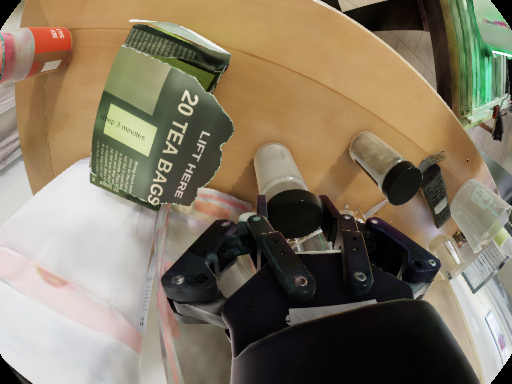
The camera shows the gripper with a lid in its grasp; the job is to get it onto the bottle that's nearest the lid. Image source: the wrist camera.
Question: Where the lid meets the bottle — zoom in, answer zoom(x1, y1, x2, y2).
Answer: zoom(230, 130, 340, 240)
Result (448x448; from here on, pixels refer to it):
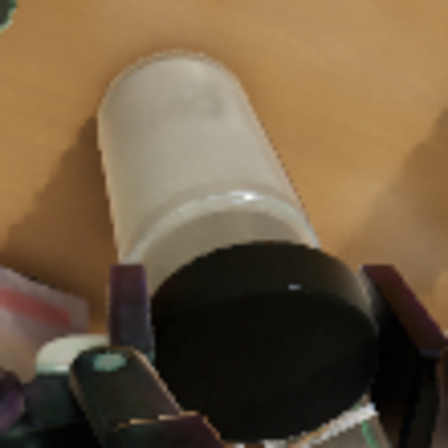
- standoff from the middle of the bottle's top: 15.7 mm
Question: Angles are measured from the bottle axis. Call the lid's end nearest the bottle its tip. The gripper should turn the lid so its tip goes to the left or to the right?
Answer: So the tip goes to the left.
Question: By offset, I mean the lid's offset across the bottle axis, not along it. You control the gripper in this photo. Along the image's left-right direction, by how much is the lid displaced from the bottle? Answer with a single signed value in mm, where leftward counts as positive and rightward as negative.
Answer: -3.2 mm
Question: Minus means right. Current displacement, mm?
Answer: -3.2 mm
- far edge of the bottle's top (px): (249, 351)
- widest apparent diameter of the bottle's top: 202 px
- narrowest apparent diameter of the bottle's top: 154 px
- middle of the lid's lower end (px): (257, 327)
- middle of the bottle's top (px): (226, 283)
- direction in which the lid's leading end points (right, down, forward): [0.03, -0.67, 0.75]
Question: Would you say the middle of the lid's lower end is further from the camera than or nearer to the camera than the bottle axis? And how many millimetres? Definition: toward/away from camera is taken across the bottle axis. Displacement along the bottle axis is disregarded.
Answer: 0.1 mm nearer
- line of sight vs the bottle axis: 40 degrees
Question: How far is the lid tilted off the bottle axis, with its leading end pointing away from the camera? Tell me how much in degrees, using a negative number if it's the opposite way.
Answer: -3
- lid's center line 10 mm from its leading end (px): (262, 366)
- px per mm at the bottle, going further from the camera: 3.6
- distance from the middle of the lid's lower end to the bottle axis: 3.2 mm
